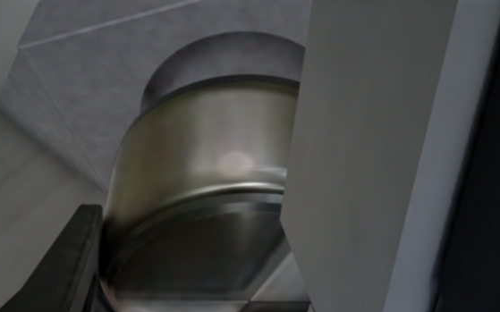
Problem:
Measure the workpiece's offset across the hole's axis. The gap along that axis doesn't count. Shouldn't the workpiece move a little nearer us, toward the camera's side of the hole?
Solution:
No
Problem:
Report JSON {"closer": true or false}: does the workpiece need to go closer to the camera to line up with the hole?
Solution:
{"closer": false}
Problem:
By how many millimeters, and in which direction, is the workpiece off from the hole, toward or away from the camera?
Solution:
16.5 mm toward the camera
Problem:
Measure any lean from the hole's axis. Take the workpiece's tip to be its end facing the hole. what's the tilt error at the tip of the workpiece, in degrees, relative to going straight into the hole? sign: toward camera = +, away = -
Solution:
+2°
